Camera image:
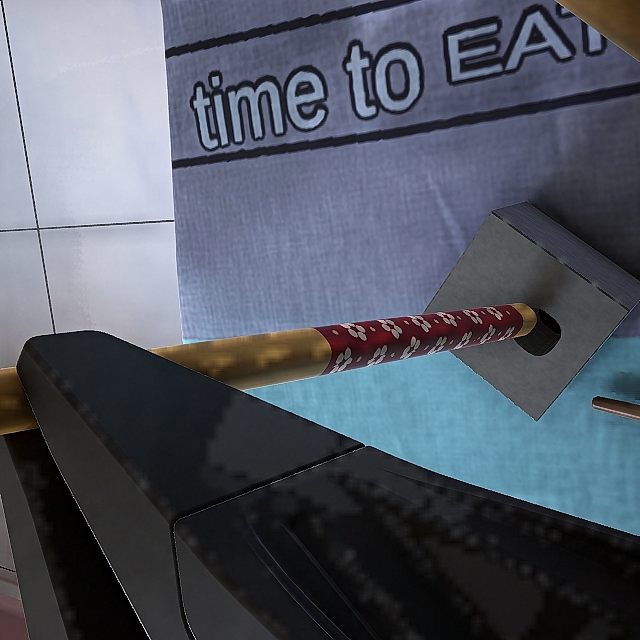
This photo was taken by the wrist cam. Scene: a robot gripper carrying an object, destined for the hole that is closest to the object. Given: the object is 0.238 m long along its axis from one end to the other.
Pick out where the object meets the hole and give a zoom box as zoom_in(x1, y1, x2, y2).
zoom_in(440, 230, 600, 390)
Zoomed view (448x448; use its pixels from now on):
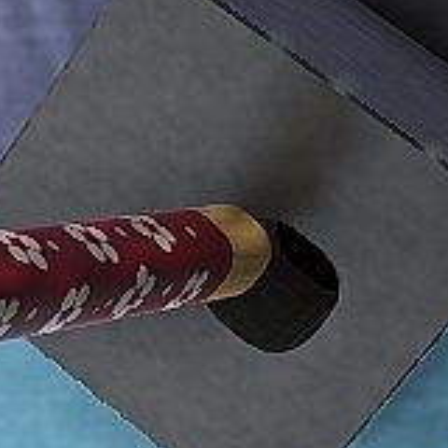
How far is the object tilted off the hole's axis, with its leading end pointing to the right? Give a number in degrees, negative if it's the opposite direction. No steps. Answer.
+8.3
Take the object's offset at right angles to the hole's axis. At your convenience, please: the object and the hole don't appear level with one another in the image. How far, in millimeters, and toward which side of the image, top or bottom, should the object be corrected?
Toward the bottom, 4 mm
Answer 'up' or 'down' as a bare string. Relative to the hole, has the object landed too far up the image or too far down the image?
up
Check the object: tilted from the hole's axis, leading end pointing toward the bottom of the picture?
yes
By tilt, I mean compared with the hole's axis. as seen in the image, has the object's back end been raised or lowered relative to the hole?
it's been raised.
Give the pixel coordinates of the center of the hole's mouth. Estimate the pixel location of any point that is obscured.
[269, 286]
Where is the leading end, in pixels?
[233, 249]
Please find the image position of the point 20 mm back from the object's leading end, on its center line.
[132, 265]
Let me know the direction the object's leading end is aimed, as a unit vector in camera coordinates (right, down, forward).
[0.63, -0.07, 0.77]
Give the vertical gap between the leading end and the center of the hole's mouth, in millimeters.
3
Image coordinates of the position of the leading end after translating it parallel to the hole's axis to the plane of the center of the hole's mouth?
[243, 242]
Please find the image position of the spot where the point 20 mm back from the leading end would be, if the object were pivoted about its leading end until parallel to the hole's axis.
[162, 299]
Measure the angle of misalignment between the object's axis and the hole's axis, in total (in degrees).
10.9
